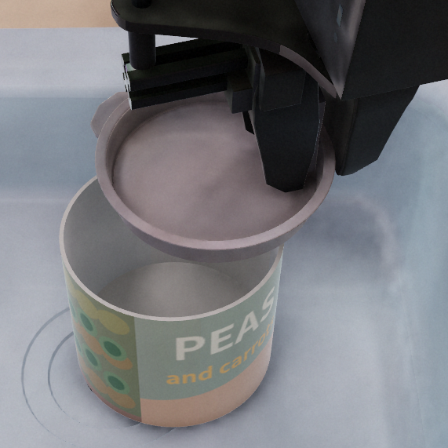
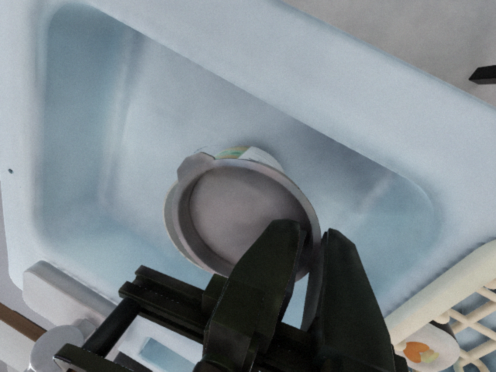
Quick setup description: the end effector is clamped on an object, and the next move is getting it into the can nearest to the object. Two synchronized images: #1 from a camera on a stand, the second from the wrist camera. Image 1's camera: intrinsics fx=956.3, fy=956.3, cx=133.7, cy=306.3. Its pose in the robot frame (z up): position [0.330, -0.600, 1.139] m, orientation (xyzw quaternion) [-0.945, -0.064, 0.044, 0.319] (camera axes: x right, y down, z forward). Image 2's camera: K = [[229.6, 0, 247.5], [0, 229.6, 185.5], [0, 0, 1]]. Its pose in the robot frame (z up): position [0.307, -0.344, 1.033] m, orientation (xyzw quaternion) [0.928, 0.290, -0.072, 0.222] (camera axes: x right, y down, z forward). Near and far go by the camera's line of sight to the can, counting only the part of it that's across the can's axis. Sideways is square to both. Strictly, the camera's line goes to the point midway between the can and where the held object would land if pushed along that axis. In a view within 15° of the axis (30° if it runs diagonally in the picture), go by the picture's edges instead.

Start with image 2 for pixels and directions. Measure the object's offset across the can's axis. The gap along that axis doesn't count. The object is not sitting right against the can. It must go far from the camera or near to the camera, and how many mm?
Far from the camera, by 17.3 mm.
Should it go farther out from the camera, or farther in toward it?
Farther out from the camera, 17.3 mm.
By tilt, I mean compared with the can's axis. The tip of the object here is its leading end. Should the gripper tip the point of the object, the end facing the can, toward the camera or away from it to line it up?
Away from it
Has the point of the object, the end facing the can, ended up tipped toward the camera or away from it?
Toward the camera
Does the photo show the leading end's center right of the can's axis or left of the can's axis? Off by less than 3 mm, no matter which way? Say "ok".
Right
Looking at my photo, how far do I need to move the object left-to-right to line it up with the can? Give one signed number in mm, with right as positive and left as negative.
-10.7 mm
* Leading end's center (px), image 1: [213, 179]
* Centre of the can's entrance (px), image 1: [171, 230]
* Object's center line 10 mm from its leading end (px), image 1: [214, 155]
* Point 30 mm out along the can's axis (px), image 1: [170, 151]
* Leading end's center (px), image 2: [247, 219]
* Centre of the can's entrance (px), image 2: [216, 227]
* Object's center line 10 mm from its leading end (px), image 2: [240, 232]
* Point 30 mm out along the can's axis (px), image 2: [187, 267]
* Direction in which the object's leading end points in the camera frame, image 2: [0.29, -0.42, 0.86]
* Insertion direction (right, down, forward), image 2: [0.26, -0.37, 0.89]
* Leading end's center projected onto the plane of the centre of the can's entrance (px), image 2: [249, 215]
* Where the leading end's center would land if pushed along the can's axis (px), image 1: [213, 188]
